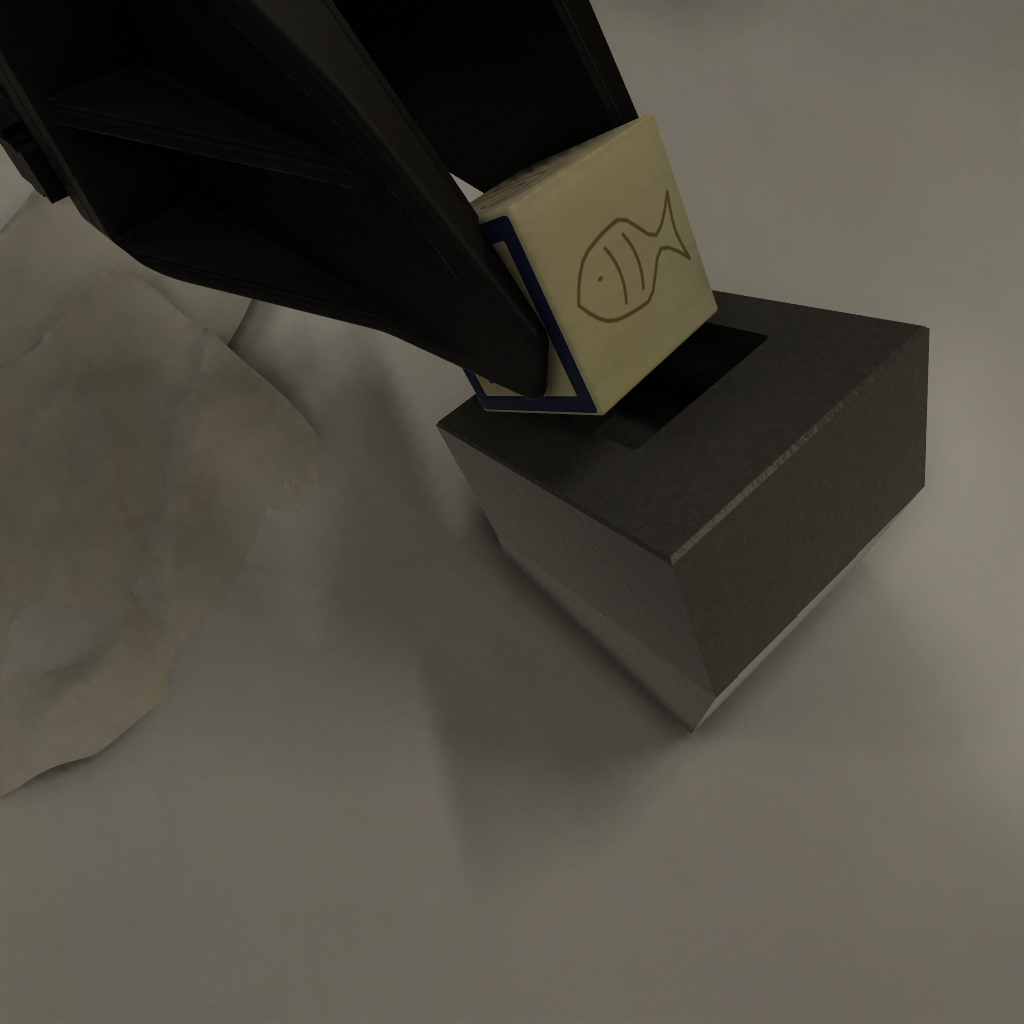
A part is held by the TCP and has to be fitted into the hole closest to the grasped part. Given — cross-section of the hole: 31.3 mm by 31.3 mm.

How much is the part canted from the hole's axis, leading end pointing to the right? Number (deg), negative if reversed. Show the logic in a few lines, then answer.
Leading end at (596, 364)
20 mm back along its center line: (544, 246)
If it were straight, that would be at (556, 248)
The difference has a component of 12.2 px to the left
At about 6.99 px/mm, that's 12.2 / 6.99 = 1.7 mm
Its back end leans asin(1.7 / 20) = 5° that way, so its leading end points to the right
Answer: 5

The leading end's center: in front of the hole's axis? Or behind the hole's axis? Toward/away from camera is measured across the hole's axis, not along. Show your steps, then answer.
Leading end at (596, 364), hole at (635, 369)
Gap along the axis ≈ 7.0 mm
Pushed straight in, it lands at (607, 398)
Its miss has a component of 18.7 px toward the viewer
Scale that way ≈ 3.16 px/mm
Offset = 18.7 / 3.16 = 5.9 mm
Answer: in front

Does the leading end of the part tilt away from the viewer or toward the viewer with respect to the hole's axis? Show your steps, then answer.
If it were straight, the part would be seen about 60° from end-on
It's seen about 70° from end-on
Its back end leans 70 - 60 = 10° away from the viewer, so its leading end points toward the viewer
Answer: toward

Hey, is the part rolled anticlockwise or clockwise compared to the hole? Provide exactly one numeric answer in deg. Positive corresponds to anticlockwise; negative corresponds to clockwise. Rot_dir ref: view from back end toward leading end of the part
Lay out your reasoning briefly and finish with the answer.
Across its leading end, its midline runs from (537, 415) to (649, 318)
Matched to the hole, that would run from (528, 414) to (659, 317)
So it's rolled about 9° anticlockwise
Answer: 9

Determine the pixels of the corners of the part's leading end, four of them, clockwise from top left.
(484, 413), (591, 325), (721, 309), (603, 418)

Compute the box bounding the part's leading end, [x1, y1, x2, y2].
[484, 309, 721, 418]

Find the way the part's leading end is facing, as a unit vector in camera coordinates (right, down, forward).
[0.44, 0.77, 0.46]

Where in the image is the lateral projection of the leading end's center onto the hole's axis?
(625, 334)
